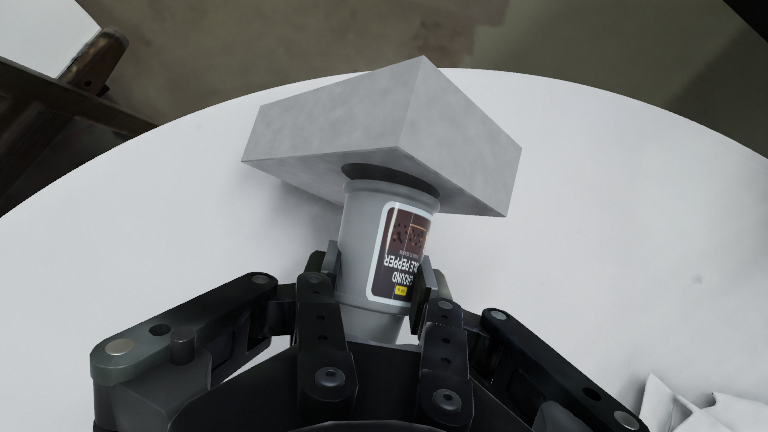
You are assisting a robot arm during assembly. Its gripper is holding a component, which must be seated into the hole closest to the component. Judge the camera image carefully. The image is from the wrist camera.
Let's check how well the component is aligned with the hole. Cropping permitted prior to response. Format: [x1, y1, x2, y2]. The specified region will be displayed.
[270, 140, 500, 370]
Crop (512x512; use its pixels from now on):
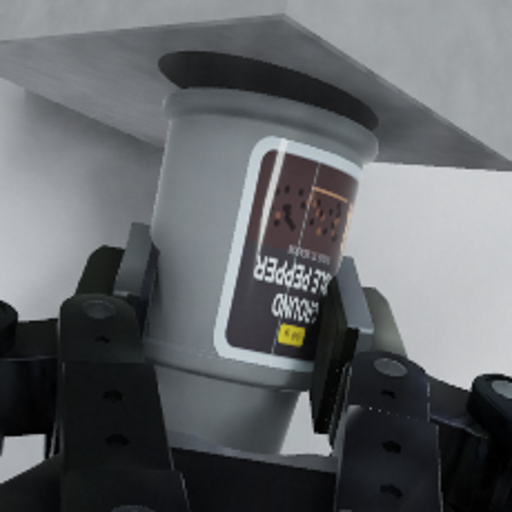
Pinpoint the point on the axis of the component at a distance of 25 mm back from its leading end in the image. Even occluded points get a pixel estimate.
(245, 238)
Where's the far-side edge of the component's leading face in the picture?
(265, 139)
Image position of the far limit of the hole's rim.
(260, 121)
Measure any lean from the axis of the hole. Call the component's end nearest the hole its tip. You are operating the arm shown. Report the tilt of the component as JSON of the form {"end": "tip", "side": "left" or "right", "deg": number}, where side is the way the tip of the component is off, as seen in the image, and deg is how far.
{"end": "tip", "side": "left", "deg": 3.1}
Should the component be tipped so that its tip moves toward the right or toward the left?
Its tip should move toward the right.
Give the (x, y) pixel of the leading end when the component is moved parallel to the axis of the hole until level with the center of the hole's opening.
(276, 104)
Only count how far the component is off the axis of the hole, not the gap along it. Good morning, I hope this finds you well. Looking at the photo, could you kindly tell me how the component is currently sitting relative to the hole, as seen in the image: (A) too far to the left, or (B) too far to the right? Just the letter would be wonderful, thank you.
B
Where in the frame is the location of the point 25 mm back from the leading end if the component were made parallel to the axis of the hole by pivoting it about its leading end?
(239, 236)
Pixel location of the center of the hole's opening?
(267, 96)
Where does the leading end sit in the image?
(271, 119)
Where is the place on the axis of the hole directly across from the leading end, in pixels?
(262, 112)
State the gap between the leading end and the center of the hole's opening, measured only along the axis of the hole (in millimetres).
3.3
